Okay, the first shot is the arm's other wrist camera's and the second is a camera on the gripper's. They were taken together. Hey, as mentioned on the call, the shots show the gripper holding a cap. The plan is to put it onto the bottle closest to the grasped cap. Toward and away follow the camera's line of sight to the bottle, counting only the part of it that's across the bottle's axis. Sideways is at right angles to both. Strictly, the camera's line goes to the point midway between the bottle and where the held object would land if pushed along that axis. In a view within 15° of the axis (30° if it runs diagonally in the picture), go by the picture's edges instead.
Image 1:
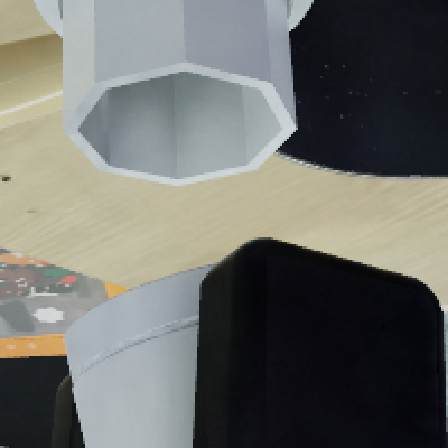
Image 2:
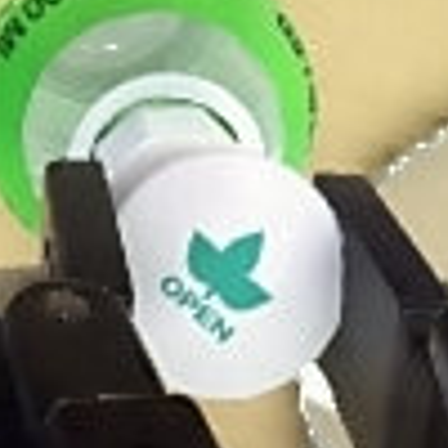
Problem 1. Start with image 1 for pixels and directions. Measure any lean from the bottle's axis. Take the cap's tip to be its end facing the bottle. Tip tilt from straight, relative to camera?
7.9° toward the camera.

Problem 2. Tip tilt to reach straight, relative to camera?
7.9° away from the camera.

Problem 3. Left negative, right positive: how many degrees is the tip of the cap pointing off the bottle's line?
-10.8°

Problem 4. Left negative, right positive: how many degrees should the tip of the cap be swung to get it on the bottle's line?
10.8°

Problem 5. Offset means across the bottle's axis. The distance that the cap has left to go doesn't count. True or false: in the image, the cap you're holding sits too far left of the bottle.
False

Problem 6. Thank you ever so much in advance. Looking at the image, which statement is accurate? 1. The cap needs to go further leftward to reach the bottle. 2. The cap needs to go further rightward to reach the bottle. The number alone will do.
1
